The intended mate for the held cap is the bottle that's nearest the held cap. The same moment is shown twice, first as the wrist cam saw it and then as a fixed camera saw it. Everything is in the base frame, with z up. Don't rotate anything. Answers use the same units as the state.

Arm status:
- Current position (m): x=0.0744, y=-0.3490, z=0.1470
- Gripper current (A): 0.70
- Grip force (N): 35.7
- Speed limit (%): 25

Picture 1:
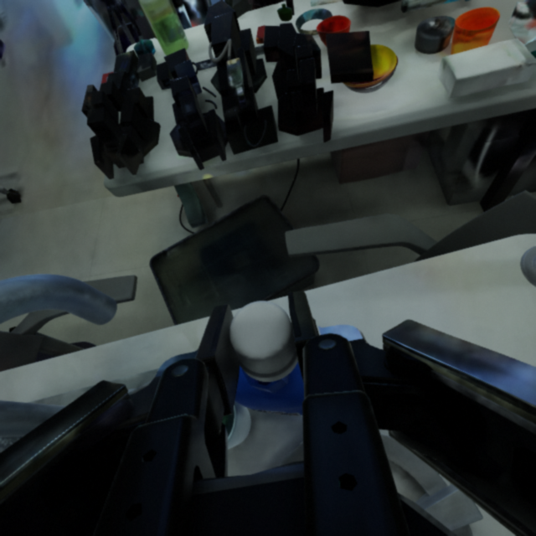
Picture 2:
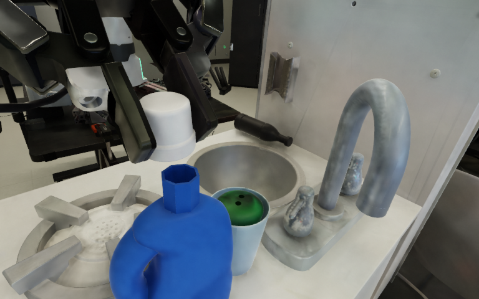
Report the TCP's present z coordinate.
0.1470

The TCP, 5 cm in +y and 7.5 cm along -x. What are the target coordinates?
x=-0.0006, y=-0.2990, z=0.1470

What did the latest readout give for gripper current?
0.70 A
